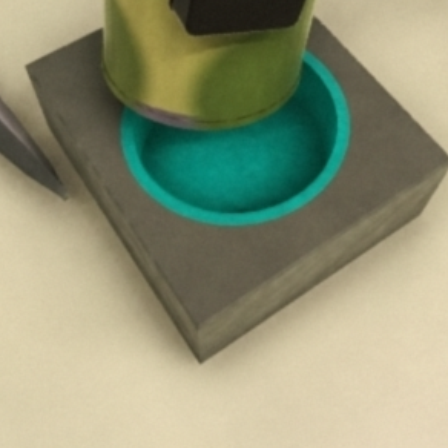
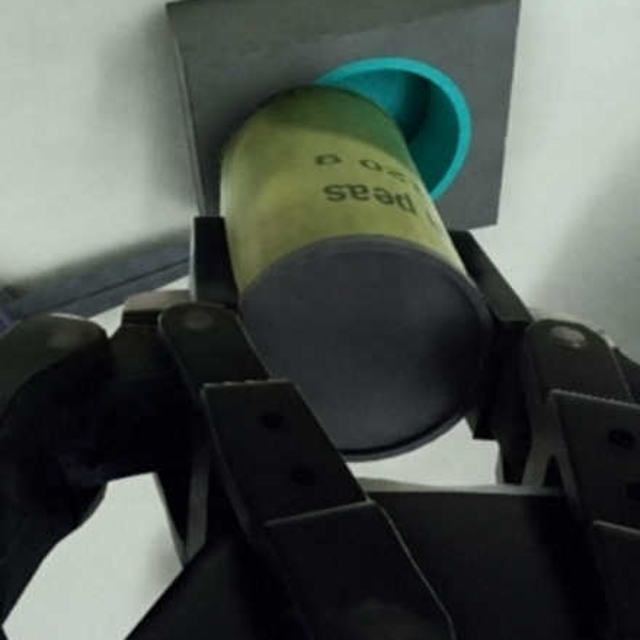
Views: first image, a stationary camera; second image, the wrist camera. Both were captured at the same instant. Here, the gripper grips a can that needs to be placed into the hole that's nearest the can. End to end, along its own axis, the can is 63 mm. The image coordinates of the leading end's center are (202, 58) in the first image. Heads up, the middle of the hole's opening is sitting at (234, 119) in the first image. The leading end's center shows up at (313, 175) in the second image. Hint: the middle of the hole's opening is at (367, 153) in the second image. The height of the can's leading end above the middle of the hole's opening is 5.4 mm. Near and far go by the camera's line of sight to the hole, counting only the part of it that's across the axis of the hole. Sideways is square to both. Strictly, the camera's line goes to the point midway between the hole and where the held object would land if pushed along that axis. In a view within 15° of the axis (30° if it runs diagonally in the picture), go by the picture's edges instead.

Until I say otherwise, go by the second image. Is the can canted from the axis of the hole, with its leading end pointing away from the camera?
yes

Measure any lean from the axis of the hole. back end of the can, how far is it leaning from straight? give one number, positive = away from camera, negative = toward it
-13°

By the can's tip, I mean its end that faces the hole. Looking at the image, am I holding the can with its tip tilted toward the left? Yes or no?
No

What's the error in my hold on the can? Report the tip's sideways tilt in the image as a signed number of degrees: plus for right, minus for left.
4°
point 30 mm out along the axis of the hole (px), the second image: (414, 240)
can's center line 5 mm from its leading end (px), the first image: (204, 40)
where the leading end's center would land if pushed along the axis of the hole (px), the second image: (307, 161)
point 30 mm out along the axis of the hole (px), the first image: (239, 30)
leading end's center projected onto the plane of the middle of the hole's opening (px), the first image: (203, 73)
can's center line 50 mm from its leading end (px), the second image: (349, 313)
